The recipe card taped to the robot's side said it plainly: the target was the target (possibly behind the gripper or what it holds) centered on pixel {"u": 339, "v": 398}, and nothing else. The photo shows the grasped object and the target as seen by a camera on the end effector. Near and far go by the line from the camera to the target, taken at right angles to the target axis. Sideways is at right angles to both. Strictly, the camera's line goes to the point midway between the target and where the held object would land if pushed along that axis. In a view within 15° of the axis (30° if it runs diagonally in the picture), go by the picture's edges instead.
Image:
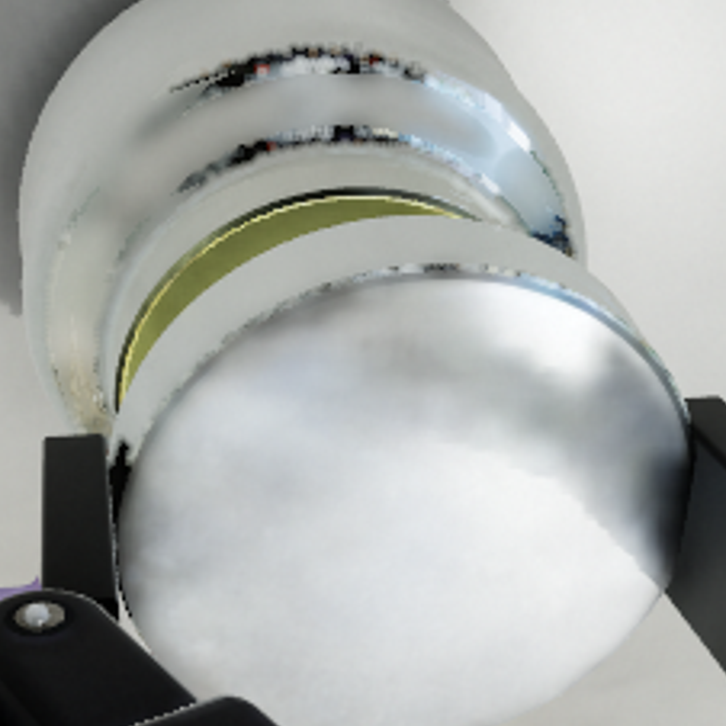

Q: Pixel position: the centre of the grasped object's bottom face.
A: (384, 471)
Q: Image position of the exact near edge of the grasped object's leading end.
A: (302, 233)
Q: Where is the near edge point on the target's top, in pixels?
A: (270, 203)
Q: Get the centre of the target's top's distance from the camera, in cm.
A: 19.0 cm
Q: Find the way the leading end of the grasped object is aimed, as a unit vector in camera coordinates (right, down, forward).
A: [-0.07, -0.51, 0.86]
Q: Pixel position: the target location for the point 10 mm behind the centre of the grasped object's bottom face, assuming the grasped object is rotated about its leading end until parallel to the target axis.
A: (402, 522)
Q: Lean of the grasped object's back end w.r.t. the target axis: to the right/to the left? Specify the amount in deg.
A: 0°
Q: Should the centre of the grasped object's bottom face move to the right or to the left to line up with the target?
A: Left
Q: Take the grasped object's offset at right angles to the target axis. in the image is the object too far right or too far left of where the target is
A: too far right
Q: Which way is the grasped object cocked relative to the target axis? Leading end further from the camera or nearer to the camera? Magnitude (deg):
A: Further, 1°
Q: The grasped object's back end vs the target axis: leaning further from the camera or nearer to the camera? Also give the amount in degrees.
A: Nearer, 1°
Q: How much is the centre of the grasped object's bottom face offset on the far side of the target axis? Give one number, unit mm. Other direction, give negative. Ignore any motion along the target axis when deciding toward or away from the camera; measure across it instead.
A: -2.3
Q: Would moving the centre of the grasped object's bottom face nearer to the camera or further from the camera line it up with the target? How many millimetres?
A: Further, 2.3 mm
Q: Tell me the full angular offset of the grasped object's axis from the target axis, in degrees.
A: 1°
